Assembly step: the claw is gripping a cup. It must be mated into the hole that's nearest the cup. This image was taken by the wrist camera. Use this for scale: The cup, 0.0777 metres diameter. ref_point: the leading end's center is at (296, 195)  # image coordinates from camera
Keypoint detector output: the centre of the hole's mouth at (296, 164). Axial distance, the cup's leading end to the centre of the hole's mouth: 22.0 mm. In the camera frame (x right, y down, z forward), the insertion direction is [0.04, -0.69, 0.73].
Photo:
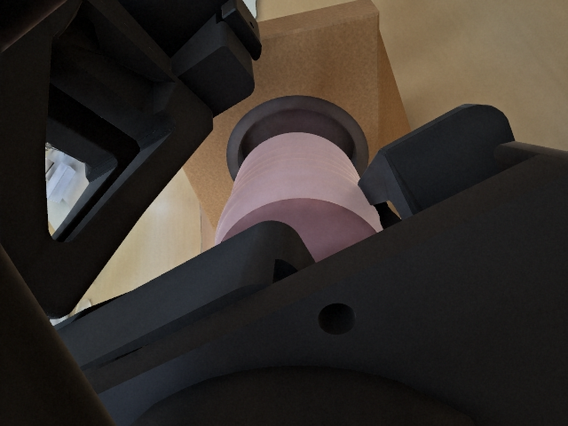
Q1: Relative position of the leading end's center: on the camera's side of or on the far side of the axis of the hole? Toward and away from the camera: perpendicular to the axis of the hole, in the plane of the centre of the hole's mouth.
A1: Far side
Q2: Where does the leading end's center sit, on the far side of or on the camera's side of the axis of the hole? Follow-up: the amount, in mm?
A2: Far side, 8 mm
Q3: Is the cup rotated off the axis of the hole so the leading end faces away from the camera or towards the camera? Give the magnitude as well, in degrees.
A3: Away, 22.4 degrees
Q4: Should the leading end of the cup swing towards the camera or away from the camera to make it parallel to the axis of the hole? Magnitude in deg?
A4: Towards, 22.4 degrees
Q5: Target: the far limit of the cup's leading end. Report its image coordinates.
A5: (295, 250)
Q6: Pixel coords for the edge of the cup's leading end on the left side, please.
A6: (235, 193)
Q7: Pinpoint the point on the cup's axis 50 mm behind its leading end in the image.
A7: (296, 226)
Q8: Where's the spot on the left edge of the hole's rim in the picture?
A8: (237, 162)
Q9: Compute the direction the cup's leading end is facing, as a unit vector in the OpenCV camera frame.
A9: [0.04, -0.36, 0.93]
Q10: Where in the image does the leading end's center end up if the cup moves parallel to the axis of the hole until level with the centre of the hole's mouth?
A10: (297, 174)
